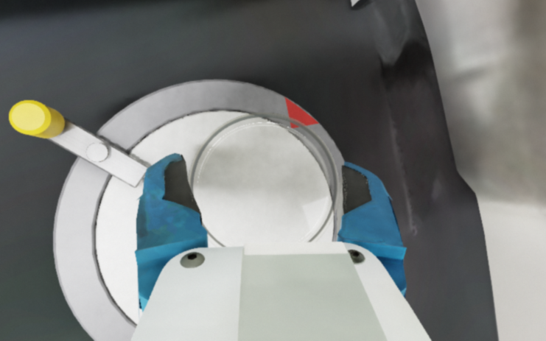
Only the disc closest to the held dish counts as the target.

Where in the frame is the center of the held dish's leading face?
x=264, y=186
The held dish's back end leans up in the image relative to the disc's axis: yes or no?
Yes
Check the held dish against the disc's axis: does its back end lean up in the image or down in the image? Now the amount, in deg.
10° up
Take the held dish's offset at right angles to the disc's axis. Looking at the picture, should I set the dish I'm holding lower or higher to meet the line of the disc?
lower
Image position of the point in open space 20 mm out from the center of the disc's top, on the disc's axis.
x=235, y=233
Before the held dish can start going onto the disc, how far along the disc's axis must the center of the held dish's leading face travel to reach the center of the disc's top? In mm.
Hard to tell from nearly end-on: roughly 6 to 29 mm. A side view would help.
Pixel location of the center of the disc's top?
x=230, y=227
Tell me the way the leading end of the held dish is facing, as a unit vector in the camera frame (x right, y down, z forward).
[-0.06, 0.18, 0.98]
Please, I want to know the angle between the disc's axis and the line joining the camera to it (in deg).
15
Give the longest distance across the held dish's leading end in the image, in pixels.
135
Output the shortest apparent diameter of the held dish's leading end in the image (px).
133
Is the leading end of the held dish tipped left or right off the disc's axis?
Right
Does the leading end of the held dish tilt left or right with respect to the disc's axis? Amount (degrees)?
15° right
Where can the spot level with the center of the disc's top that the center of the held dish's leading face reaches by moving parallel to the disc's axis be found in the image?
x=255, y=184
